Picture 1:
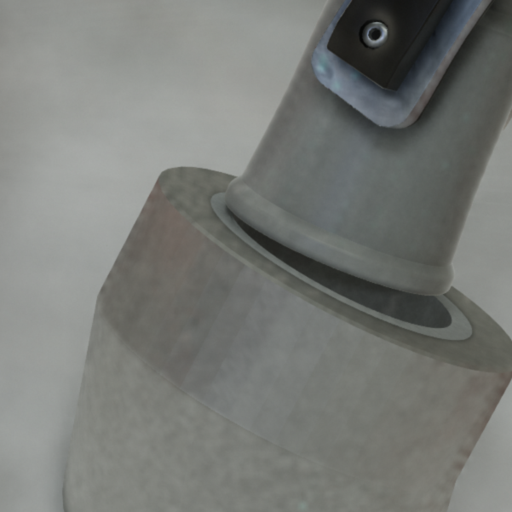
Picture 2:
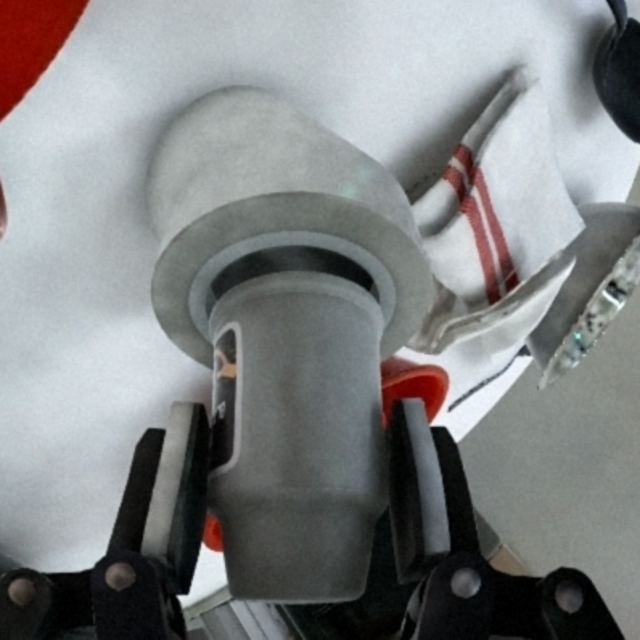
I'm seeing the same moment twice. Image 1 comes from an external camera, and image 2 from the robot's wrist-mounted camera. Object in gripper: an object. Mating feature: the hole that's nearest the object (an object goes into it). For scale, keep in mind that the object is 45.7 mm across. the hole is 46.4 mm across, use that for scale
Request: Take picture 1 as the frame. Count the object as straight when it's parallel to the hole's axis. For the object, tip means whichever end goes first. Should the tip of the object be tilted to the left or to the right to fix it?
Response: The tip should be tilted to the left.

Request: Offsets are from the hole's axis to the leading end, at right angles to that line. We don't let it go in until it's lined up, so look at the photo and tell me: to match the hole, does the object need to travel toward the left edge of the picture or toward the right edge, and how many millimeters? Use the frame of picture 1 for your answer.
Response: Toward the right edge, 2.7 mm

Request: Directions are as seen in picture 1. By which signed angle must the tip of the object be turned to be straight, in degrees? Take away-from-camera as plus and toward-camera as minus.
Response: +1.8°

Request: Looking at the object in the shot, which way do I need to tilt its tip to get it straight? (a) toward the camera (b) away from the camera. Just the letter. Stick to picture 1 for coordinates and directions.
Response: b

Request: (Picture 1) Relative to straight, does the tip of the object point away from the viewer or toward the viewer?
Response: toward
